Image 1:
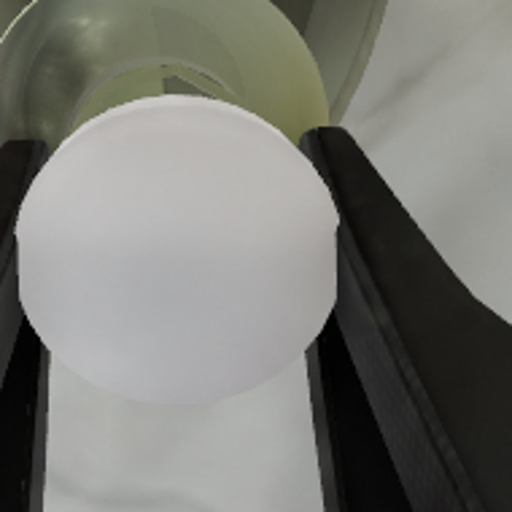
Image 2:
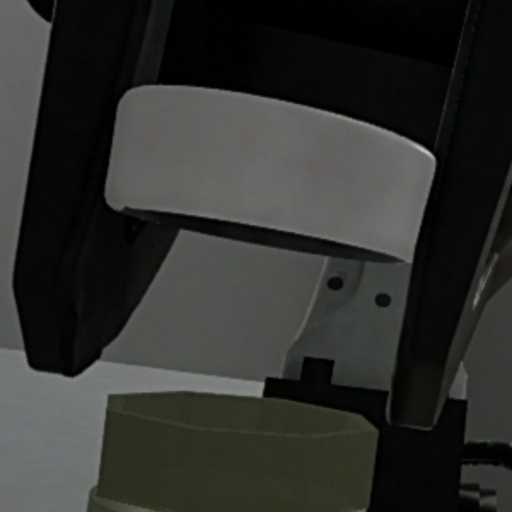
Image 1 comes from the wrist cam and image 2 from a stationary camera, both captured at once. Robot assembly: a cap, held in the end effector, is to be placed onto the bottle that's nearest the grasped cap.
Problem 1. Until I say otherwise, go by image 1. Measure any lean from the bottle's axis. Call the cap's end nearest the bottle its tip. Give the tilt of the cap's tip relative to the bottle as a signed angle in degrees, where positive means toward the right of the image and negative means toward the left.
+2°
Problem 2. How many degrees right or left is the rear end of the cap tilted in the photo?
2° left.
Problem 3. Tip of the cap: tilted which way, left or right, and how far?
2° to the right
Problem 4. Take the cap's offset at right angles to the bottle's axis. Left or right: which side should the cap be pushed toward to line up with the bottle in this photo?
left
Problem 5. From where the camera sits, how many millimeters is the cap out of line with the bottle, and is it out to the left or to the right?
0.7 mm, to the right
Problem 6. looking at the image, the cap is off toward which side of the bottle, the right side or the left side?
the right side
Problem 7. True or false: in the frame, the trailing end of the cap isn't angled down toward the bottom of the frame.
False
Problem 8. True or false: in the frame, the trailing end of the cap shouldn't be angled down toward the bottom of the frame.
True
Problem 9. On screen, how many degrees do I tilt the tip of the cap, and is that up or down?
4°, down
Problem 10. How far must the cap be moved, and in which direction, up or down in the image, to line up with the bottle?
6.1 mm up
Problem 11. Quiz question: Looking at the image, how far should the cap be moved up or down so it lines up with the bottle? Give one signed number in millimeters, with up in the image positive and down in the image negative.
+6.1 mm
